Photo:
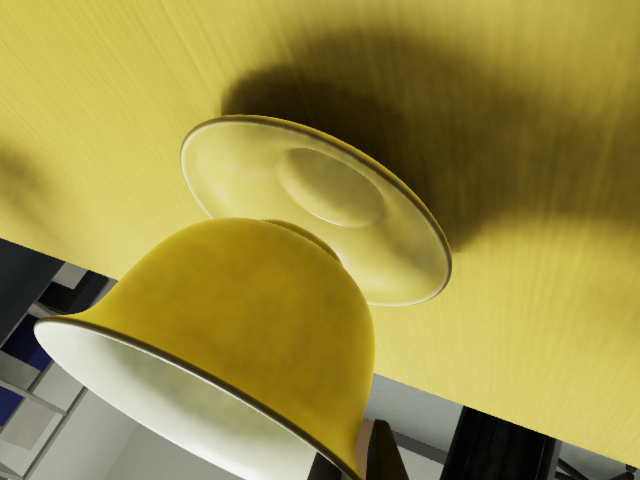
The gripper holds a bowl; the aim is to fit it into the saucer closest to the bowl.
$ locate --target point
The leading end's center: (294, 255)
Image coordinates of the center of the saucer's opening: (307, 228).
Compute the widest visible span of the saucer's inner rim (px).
285 px
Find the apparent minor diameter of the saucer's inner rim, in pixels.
130 px
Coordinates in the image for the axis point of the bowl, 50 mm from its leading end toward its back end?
(212, 406)
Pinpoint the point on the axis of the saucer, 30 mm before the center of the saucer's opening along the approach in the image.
(265, 306)
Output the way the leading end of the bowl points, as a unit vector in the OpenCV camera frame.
[0.39, -0.75, 0.53]
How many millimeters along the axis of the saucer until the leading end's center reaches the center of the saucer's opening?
14 mm
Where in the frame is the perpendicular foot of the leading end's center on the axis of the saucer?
(289, 263)
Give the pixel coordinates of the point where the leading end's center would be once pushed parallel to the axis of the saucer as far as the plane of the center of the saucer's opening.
(313, 219)
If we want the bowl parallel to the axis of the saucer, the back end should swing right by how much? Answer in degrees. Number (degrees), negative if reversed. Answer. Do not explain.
0
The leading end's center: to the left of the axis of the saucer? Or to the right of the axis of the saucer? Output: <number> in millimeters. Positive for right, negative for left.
0
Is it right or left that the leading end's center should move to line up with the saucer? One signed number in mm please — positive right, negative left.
0
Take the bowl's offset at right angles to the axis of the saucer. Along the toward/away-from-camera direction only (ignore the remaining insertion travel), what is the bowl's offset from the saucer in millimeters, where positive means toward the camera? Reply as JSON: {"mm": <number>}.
{"mm": 8}
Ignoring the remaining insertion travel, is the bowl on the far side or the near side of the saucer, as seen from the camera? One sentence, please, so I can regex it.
It is on the near side.
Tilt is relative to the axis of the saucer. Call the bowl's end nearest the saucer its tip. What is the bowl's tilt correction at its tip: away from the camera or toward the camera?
The tip needs 6° toward the camera.
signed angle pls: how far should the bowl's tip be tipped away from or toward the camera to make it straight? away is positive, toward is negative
-6°
